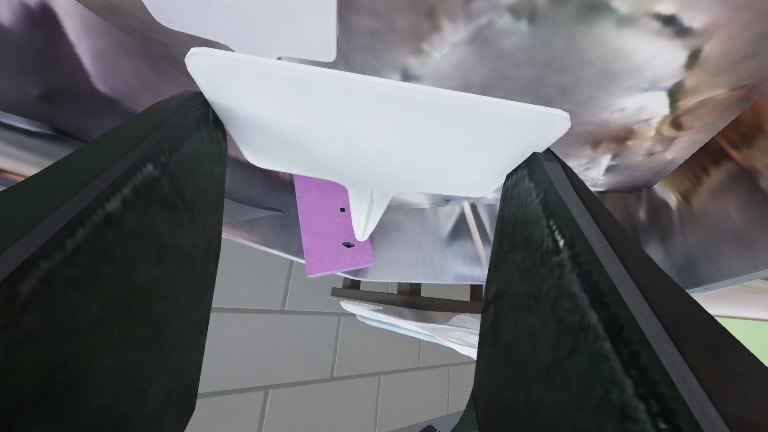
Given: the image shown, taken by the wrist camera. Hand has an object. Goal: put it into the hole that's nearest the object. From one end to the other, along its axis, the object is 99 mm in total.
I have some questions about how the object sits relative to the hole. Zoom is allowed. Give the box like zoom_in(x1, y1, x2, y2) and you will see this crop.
zoom_in(300, 180, 400, 280)
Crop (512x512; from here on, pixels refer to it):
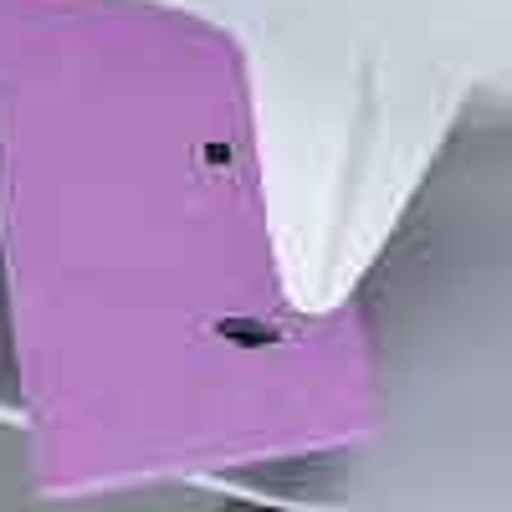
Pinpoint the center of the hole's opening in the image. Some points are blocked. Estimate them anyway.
(249,330)
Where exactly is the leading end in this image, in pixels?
(311,307)
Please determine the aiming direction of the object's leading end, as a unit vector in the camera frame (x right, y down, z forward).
[-0.13, 0.33, 0.94]
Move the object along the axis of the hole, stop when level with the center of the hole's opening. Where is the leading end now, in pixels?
(303,342)
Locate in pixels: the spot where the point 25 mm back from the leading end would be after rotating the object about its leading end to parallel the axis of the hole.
(323,253)
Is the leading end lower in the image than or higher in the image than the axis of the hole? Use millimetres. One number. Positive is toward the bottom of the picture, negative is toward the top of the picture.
1.2
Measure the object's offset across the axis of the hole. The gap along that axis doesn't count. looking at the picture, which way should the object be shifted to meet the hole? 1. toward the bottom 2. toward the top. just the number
2
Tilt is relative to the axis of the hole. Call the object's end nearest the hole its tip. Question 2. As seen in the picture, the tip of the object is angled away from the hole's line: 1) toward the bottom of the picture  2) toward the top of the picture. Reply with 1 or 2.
1
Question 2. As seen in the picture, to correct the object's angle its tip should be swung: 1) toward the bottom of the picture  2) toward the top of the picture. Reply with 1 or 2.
2
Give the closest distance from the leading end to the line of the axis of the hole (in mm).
6.2
